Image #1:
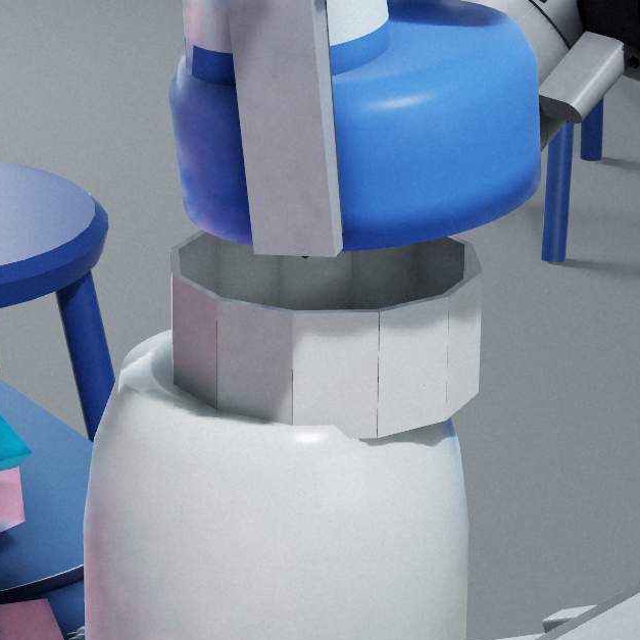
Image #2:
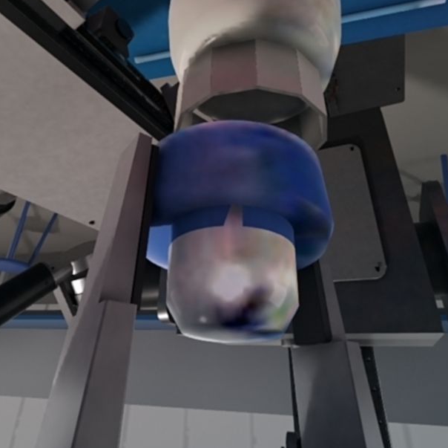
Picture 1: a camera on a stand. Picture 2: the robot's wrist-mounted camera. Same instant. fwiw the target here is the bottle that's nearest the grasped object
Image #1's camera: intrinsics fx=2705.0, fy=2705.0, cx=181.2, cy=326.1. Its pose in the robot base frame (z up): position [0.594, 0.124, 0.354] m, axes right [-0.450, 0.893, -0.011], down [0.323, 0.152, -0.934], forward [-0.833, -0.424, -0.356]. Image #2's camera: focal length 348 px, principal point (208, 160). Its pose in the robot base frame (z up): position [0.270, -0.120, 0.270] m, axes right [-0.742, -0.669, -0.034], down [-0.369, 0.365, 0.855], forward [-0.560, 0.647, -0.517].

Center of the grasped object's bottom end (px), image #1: (361, 187)
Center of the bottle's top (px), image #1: (324, 259)
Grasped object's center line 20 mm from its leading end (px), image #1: (351, 73)
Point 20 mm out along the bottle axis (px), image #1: (325, 147)
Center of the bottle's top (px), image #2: (249, 138)
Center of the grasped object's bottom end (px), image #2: (230, 180)
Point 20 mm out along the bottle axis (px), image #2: (251, 189)
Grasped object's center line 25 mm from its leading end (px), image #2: (230, 249)
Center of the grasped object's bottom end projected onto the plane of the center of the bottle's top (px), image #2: (230, 145)
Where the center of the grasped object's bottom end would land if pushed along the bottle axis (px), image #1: (360, 268)
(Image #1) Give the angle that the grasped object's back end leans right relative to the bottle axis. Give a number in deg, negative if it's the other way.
-5
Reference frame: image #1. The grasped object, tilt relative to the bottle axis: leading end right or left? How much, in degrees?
5° right
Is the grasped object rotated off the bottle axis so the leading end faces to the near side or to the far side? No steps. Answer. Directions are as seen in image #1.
Far side
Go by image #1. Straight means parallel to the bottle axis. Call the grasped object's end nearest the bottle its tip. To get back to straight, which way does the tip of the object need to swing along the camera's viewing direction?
Toward the camera
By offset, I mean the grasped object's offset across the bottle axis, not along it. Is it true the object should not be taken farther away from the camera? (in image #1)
No
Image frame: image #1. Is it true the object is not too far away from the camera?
Yes
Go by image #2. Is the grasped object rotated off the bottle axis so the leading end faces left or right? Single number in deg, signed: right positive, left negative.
-1
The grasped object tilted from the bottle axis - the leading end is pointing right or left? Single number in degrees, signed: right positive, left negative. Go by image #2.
-1
